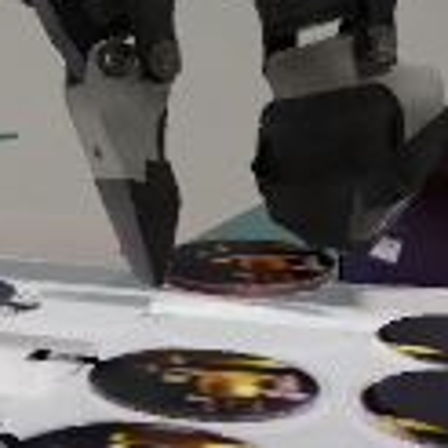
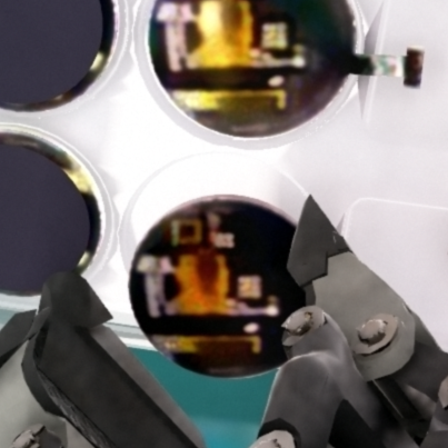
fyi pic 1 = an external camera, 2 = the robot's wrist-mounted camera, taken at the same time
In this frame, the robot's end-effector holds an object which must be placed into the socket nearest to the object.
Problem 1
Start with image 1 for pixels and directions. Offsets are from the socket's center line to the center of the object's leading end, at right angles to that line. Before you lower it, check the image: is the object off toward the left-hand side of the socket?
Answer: Yes

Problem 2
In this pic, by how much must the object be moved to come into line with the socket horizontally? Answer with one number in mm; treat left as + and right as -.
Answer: -2 mm

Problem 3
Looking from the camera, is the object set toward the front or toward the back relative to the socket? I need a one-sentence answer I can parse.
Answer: It is set toward the back.

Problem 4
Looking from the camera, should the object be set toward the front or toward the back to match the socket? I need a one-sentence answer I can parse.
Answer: It should be set toward the front.

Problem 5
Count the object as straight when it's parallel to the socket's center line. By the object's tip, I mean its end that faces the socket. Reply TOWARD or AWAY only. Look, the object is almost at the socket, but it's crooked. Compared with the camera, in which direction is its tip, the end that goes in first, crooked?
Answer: AWAY

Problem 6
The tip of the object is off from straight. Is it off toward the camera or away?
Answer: away

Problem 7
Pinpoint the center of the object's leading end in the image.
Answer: (242, 272)

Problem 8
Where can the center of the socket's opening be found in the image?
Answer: (249, 321)

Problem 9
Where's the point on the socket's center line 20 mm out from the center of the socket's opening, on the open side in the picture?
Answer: (251, 242)

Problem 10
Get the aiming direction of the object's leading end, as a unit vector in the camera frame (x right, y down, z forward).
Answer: [0.04, 0.99, 0.17]

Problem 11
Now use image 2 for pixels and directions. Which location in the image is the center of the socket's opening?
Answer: (222, 247)

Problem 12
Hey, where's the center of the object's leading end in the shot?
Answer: (227, 286)

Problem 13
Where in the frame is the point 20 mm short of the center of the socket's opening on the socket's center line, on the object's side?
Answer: (214, 290)

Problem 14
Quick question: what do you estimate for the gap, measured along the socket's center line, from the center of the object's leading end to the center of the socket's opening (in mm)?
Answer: 12 mm

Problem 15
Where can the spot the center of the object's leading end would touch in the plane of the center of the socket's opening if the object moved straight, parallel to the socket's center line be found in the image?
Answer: (231, 260)

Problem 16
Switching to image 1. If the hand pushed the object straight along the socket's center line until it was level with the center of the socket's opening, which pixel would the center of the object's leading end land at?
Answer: (241, 317)
